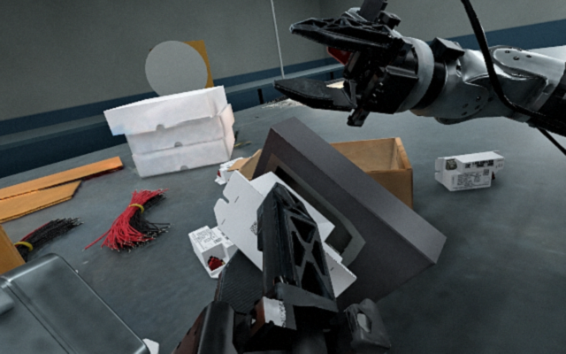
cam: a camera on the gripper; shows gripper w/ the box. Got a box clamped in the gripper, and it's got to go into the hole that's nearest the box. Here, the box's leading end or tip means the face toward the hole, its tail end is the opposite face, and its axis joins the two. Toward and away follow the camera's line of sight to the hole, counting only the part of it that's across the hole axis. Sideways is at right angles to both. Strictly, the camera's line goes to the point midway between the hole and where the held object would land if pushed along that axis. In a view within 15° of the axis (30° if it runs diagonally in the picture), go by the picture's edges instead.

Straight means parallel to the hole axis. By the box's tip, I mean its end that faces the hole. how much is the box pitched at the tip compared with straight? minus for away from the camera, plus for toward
-16.4°
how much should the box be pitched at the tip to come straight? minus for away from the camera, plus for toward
+16.4°
